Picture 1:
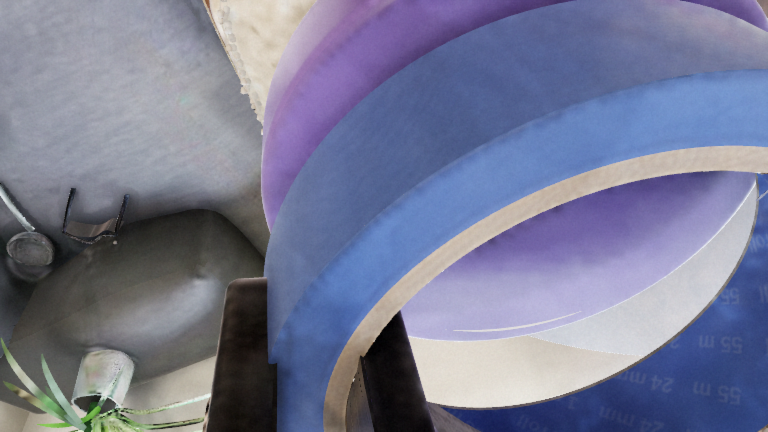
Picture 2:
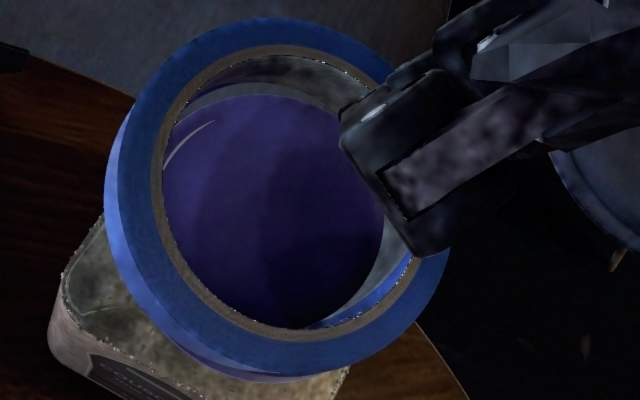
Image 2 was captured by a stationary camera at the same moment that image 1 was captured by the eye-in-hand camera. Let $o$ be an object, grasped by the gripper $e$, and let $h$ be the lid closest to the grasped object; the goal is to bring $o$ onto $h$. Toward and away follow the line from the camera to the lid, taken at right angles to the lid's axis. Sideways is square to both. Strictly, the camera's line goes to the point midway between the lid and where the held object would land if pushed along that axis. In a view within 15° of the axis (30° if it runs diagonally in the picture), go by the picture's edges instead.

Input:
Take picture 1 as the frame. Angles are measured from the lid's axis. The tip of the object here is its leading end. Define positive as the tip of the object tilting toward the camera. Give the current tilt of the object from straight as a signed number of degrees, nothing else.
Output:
-5
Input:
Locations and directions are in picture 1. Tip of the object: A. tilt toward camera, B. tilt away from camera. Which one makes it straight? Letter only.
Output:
A
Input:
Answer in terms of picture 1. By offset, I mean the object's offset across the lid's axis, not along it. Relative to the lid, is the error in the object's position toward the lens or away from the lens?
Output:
Away from the lens
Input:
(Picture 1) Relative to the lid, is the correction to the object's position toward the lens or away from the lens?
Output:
Toward the lens
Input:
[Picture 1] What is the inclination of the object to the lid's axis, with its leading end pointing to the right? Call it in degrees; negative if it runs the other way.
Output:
-6
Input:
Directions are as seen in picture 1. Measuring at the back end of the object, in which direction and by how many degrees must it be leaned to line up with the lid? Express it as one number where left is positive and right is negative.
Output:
+6°
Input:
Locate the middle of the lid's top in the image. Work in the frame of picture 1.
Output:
(517, 203)
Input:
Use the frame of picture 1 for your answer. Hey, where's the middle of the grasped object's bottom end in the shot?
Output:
(545, 279)
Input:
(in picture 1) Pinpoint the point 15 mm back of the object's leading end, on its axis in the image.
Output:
(581, 345)
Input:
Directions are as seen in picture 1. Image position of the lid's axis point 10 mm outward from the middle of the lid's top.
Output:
(532, 243)
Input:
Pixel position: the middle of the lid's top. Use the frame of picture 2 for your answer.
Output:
(284, 226)
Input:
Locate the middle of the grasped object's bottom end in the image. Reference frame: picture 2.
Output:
(271, 203)
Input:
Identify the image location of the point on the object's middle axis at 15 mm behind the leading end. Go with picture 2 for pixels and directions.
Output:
(290, 194)
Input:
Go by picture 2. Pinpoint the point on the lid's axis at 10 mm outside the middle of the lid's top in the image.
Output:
(294, 217)
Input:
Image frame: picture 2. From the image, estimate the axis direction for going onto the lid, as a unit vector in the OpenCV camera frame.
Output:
[-0.36, 0.31, 0.88]
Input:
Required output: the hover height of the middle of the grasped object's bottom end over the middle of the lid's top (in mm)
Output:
12.0 mm
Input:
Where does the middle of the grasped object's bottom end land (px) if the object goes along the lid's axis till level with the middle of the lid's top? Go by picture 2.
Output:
(260, 215)
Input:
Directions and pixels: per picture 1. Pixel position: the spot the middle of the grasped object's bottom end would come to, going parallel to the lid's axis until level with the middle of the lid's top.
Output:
(527, 230)
